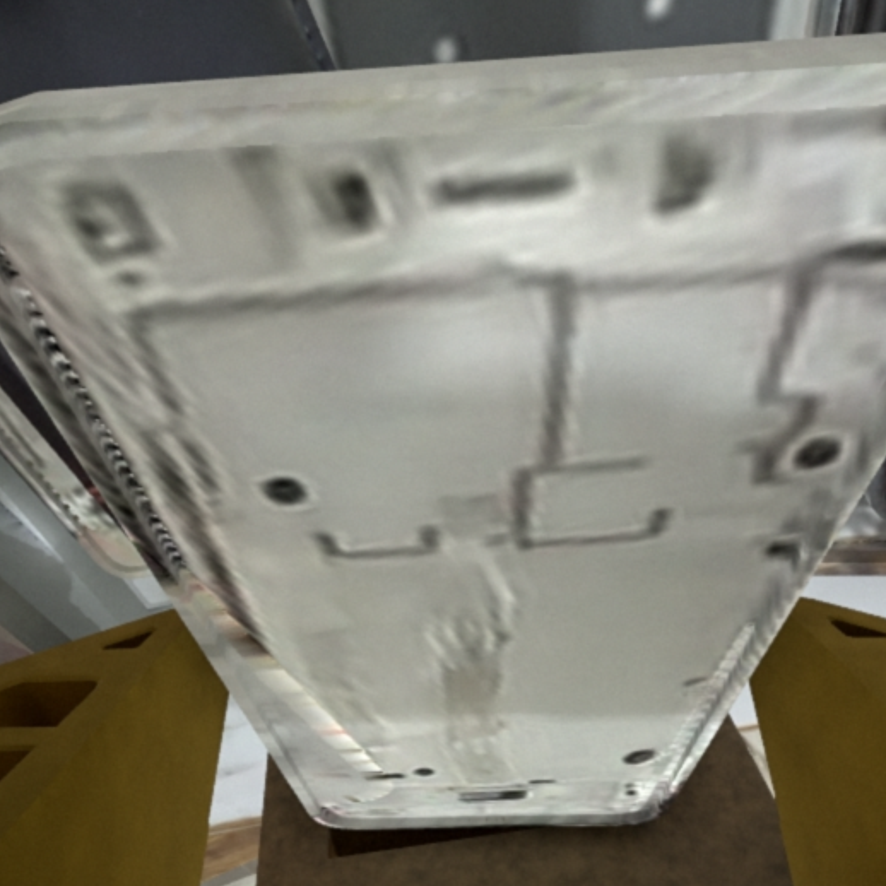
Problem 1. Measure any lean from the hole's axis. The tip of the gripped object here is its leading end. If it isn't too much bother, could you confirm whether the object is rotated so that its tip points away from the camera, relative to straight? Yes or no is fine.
Yes
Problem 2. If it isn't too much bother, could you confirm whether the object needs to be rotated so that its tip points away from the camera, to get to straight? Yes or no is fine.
No
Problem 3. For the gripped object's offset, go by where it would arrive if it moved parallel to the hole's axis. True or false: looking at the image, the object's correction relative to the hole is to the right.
True
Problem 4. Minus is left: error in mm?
-2.6 mm
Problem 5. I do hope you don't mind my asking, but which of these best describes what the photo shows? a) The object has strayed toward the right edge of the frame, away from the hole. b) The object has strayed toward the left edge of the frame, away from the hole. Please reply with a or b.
b
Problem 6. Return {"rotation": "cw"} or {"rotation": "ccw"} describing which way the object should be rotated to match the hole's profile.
{"rotation": "ccw"}
